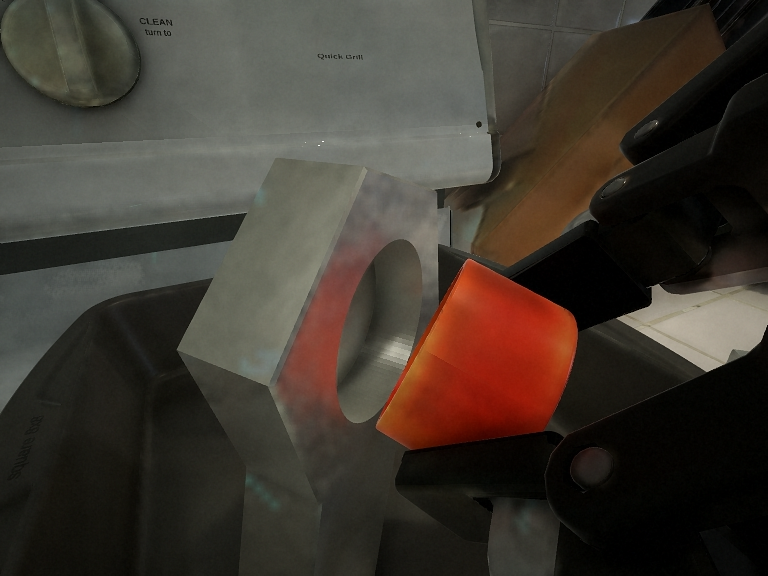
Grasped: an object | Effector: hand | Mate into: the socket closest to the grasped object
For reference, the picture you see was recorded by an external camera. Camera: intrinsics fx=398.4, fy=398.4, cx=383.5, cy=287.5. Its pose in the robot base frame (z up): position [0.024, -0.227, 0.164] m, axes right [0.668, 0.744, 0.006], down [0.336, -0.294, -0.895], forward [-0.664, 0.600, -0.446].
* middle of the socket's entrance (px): (387, 331)
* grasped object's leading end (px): (421, 341)
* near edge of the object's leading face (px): (420, 350)
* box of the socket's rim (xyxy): [336, 239, 422, 423]
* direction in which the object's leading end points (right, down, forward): [-0.87, -0.48, 0.12]
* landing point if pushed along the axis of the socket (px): (386, 331)
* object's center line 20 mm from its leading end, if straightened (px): (511, 366)
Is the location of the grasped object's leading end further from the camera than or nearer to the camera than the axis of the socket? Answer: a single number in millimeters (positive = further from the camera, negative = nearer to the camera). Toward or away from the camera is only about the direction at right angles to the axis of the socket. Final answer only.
-0.6
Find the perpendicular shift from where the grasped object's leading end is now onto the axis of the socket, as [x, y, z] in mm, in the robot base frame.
[-0.2, 0.5, -0.3]
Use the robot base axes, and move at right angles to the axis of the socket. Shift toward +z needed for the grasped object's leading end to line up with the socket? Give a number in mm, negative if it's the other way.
-0.3
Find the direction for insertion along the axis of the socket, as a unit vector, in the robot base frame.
[-0.93, -0.36, 0.00]
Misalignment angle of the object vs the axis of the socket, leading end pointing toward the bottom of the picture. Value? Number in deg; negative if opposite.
-14
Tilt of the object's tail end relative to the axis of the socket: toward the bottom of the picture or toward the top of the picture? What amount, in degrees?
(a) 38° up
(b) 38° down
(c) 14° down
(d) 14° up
c
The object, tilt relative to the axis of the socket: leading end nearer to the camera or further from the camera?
nearer
